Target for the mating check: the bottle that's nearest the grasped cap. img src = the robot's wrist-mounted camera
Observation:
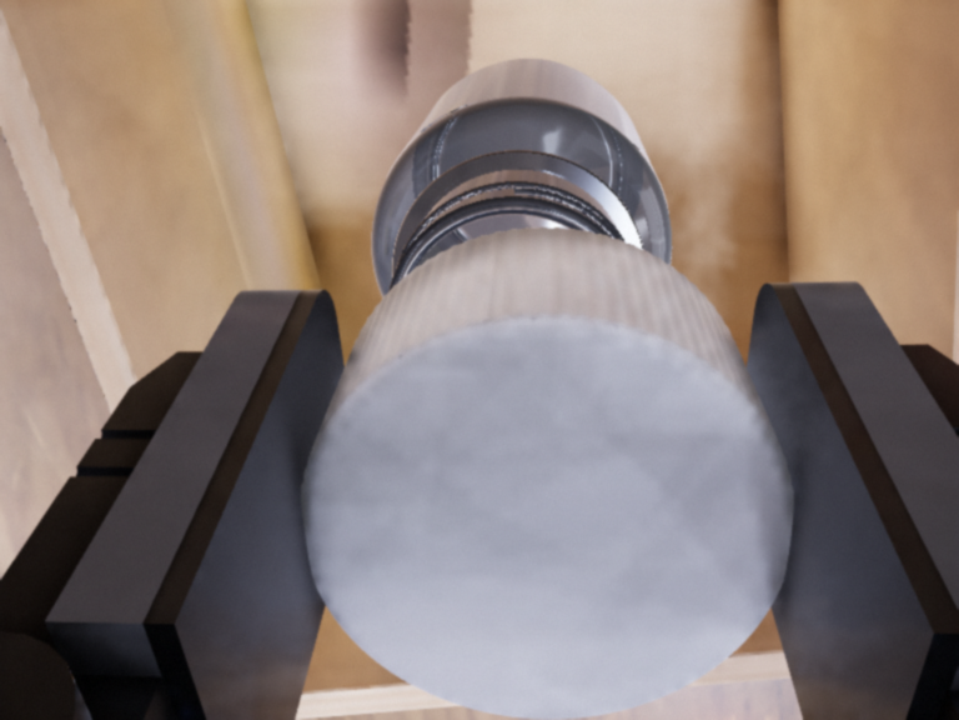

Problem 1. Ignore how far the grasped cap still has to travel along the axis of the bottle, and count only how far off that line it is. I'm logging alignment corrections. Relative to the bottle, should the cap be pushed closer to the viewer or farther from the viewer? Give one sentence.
It should be pushed farther from the viewer.

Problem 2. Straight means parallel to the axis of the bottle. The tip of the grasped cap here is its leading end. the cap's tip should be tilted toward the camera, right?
no

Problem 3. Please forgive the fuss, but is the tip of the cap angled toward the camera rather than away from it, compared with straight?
Yes

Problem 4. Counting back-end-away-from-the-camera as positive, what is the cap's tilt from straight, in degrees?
2 degrees

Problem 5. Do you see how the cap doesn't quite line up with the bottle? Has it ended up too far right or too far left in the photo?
It's ended up too far right.

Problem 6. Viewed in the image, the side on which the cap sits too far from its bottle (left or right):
Right
